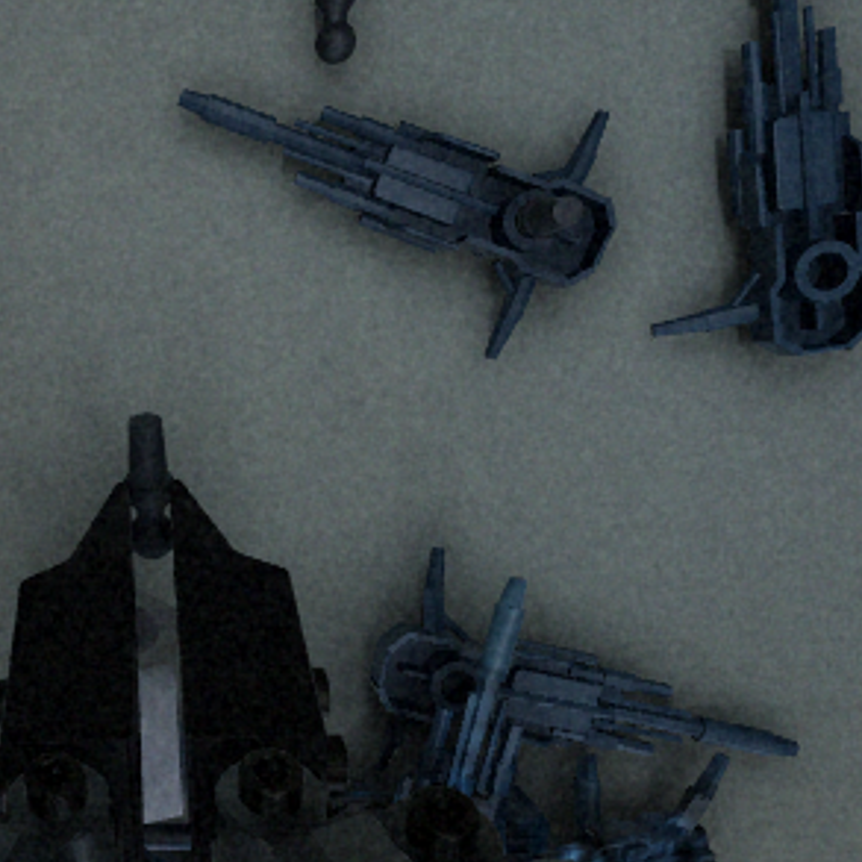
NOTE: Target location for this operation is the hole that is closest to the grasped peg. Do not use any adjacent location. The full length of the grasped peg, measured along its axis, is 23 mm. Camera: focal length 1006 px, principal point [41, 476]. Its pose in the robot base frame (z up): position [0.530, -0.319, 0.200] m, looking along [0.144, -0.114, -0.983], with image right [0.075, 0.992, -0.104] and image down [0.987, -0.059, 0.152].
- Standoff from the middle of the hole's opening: 11.5 mm

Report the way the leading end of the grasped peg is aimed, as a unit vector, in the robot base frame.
[0.93, 0.00, -0.36]
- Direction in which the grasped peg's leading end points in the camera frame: [0.11, 0.87, 0.49]
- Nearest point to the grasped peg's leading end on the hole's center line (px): [113, 570]
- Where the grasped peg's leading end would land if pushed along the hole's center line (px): [157, 615]

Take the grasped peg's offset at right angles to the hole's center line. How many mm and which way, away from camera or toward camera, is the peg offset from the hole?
3.1 mm away from the camera.

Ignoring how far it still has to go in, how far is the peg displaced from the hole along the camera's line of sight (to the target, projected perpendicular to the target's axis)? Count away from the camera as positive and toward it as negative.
+3.1 mm

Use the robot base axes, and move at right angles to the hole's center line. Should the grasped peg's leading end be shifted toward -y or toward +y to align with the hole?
-y
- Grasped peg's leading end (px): [153, 555]
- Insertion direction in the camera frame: [0.11, 0.86, 0.50]
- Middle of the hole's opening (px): [118, 630]
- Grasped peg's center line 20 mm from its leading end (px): [146, 439]
